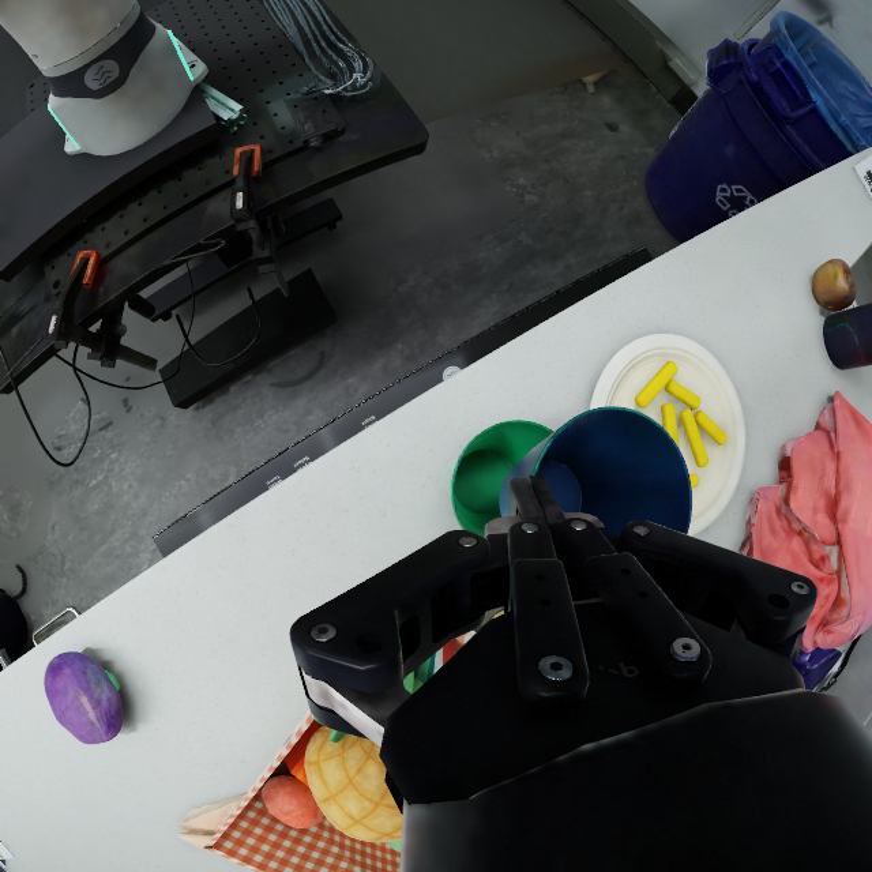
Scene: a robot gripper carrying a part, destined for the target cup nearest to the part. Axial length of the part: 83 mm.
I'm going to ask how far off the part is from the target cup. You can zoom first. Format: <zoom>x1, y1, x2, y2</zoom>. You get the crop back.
<zoom>390, 340, 640, 590</zoom>
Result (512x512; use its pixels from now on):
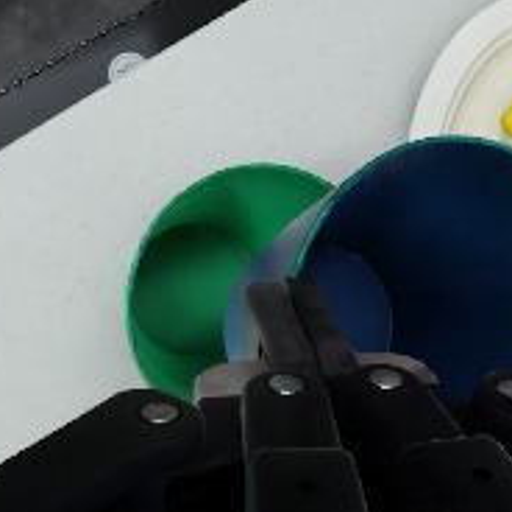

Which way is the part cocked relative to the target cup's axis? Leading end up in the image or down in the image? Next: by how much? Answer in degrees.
3.9 deg down

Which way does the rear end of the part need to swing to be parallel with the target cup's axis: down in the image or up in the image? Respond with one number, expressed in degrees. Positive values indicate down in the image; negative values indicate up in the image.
3.9

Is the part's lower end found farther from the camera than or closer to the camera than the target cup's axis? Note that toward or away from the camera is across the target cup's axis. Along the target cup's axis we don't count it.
Farther

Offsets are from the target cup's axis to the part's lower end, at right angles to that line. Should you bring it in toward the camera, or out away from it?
In toward the camera

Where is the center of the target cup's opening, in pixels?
(265, 306)

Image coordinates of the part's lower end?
(311, 328)

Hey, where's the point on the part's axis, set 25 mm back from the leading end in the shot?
(348, 330)

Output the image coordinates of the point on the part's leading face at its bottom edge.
(289, 419)

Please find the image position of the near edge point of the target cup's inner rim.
(135, 273)

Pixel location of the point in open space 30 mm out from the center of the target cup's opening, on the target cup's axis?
(304, 315)

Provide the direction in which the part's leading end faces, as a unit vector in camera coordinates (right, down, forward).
[-0.15, 0.11, 0.98]

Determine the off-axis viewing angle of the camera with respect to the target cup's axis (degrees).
19.2

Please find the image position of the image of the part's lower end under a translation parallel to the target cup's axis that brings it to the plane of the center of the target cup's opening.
(306, 326)

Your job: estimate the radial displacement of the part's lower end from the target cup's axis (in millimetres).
14
